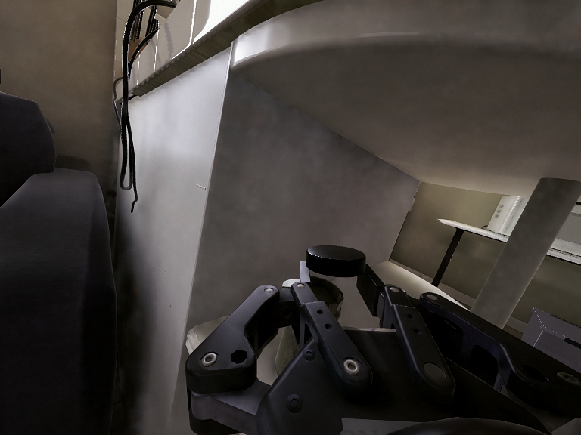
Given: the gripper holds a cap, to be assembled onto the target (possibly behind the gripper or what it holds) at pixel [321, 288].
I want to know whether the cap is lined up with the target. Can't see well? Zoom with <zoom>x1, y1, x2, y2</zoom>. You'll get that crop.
<zoom>260, 210, 390, 340</zoom>
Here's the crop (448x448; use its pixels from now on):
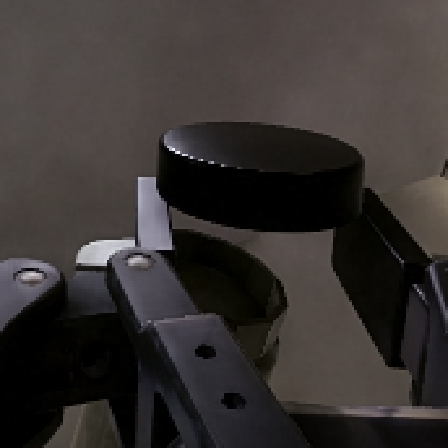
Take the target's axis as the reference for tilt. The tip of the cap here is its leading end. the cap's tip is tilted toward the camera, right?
yes
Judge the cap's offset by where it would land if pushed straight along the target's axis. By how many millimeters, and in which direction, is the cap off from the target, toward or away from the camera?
9.0 mm toward the camera
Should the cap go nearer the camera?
No
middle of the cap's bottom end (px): (255, 195)
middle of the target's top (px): (211, 272)
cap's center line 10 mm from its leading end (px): (258, 152)
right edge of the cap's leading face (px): (362, 208)
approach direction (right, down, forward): [-0.25, 0.94, 0.22]
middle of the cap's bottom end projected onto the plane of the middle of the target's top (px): (221, 297)
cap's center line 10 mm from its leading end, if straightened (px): (268, 155)
